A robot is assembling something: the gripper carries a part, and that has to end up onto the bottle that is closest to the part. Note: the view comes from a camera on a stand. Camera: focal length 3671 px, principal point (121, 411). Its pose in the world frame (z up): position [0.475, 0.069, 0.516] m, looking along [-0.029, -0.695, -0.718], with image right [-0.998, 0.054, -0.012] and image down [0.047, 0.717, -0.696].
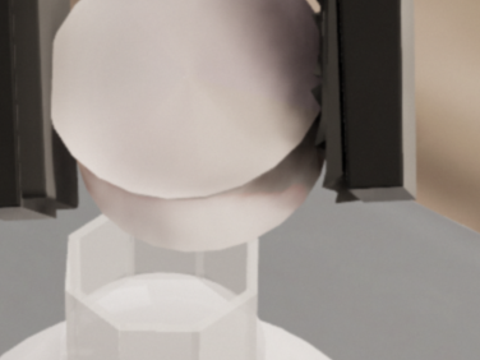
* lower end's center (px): (203, 139)
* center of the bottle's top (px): (162, 264)
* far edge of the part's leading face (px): (197, 31)
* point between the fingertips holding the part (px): (196, 196)
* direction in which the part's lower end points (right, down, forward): [0.14, 0.43, 0.89]
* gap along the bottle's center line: 21 mm
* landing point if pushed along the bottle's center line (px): (202, 263)
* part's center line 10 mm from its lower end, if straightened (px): (203, 78)
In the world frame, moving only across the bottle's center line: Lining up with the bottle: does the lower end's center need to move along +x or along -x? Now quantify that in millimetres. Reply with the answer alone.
5 mm +x
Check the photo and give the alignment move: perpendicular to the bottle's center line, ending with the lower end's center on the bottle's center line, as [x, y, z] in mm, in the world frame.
[5.2, -0.1, 0.0]
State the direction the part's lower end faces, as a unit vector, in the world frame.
[-0.15, -0.31, -0.94]
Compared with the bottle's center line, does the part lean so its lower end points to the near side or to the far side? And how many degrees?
19 deg to the far side
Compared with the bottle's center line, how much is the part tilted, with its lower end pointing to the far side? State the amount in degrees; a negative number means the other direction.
19
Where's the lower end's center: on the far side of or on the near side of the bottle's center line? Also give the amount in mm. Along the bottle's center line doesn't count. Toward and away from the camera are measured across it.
0 mm
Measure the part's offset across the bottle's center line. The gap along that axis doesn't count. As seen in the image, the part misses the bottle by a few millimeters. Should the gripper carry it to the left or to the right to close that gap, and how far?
To the left, 5 mm
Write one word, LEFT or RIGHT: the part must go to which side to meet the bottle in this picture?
LEFT
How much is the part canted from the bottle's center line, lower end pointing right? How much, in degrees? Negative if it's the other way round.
7
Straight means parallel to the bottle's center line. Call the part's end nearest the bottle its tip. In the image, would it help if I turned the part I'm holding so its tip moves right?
No
